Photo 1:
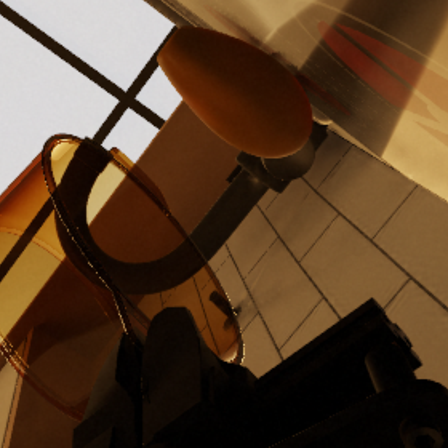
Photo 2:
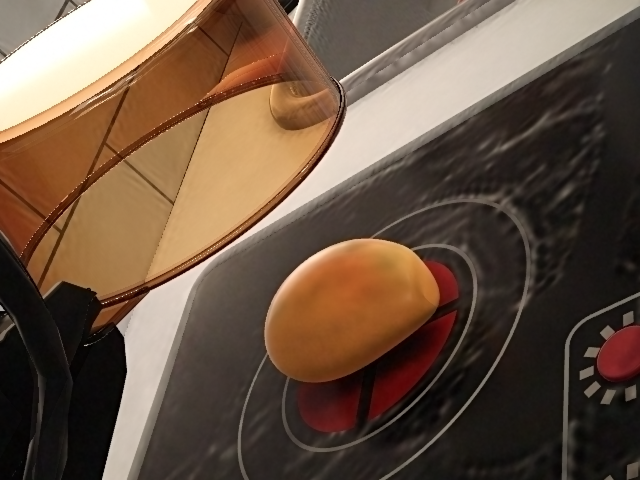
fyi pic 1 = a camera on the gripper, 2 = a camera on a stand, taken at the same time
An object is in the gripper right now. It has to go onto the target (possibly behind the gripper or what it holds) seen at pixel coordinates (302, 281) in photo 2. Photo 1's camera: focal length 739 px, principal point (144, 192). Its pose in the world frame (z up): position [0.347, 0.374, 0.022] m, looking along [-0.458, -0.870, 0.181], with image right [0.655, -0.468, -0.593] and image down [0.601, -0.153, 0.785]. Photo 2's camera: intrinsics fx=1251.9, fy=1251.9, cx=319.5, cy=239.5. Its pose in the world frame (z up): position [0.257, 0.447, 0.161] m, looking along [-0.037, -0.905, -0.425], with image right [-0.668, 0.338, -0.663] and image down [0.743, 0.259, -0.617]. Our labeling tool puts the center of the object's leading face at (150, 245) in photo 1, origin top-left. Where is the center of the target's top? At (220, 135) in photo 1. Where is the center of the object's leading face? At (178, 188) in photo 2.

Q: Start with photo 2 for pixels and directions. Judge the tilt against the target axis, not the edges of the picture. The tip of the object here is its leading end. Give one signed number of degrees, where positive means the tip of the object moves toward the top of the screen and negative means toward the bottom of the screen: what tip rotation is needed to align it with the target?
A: 13

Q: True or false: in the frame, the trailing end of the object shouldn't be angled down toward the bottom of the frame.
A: False

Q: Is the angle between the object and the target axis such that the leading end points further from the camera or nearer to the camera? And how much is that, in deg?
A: Further, 2°

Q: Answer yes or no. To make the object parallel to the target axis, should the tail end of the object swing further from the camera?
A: Yes

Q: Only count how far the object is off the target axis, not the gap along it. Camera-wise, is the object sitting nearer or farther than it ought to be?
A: farther

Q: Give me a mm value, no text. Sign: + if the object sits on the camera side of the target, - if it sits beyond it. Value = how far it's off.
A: -1.3
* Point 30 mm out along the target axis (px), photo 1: (156, 218)
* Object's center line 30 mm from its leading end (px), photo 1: (76, 305)
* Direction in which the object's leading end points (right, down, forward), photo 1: [0.74, -0.62, -0.26]
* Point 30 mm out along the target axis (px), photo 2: (212, 200)
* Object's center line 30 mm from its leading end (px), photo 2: (103, 76)
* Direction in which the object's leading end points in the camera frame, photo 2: [0.48, 0.76, 0.43]
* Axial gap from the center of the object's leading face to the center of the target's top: 37.3 mm
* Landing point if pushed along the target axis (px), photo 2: (292, 289)
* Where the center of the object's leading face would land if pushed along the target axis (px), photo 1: (229, 142)
